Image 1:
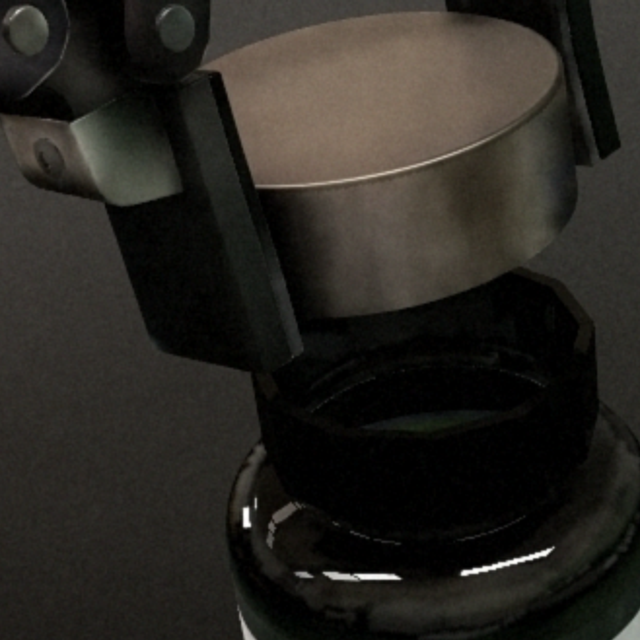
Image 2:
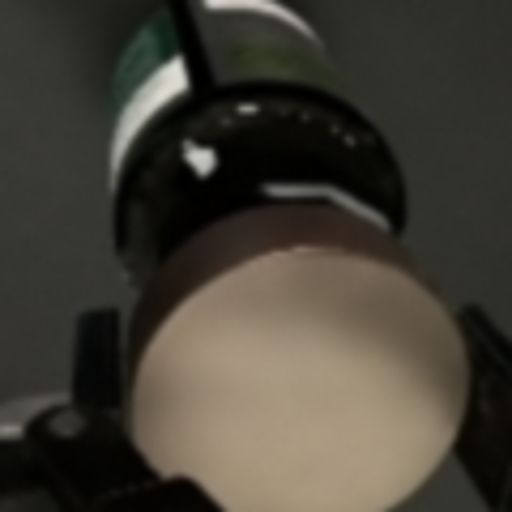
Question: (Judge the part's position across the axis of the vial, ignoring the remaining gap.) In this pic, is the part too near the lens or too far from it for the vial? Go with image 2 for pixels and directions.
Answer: Too near
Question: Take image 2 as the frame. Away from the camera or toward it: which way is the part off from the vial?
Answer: toward
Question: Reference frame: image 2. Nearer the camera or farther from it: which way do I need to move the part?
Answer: Farther from it.
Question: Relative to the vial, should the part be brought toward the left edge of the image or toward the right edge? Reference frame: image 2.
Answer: It should be brought toward the right edge.
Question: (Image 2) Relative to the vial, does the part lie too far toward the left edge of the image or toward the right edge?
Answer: It lies too far toward the left edge.
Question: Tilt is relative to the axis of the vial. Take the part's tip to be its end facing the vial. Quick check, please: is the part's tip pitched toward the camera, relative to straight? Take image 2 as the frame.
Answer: No
